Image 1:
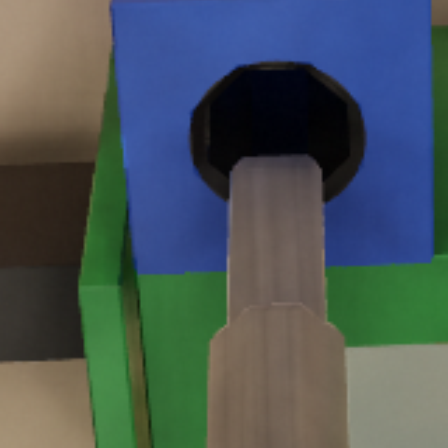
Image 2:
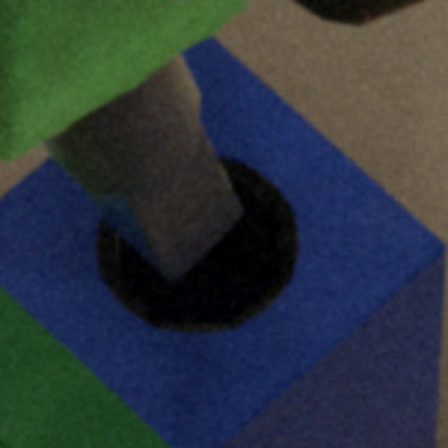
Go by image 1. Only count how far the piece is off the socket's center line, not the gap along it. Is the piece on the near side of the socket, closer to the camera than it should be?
No
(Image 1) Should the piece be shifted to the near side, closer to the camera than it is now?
Yes
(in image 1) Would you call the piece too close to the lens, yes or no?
No
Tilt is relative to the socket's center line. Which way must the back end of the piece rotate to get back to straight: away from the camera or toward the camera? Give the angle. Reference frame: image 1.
Toward the camera, 12°
